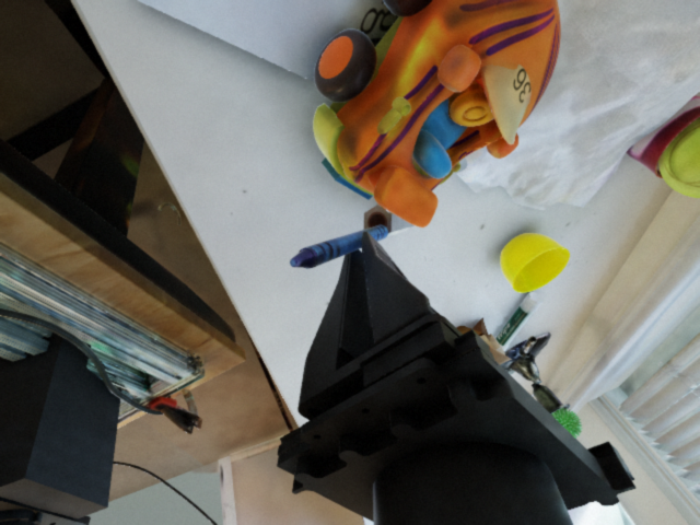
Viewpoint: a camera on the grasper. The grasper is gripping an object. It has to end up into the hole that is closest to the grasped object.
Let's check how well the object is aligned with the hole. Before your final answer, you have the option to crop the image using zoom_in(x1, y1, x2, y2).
zoom_in(350, 180, 460, 290)
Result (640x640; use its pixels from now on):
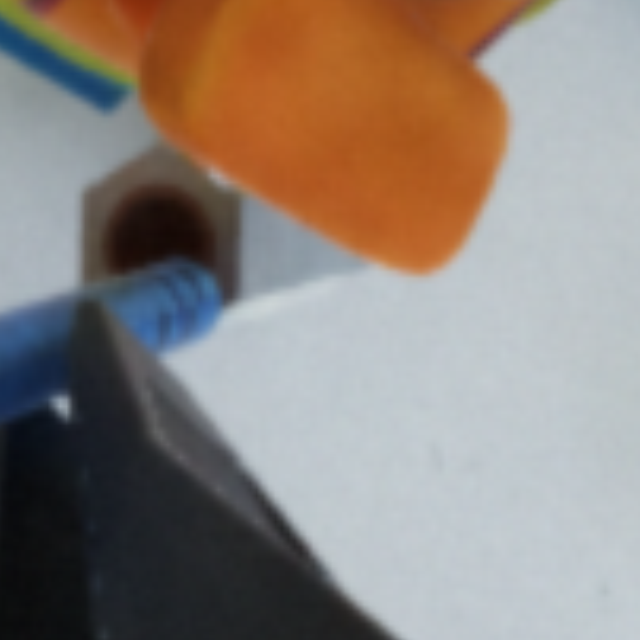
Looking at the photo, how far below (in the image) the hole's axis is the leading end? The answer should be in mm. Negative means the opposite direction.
6.0
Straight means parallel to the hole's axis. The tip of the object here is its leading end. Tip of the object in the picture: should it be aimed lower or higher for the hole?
lower
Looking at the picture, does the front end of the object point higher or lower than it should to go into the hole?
higher
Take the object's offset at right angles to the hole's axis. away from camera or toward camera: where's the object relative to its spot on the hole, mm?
toward camera, 2.0 mm
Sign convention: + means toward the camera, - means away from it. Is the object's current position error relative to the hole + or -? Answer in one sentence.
The error is +.
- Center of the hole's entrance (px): [158, 245]
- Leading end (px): [181, 302]
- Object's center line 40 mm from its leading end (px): [1, 366]
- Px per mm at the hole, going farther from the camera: 9.1
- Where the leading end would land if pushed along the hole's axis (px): [189, 300]
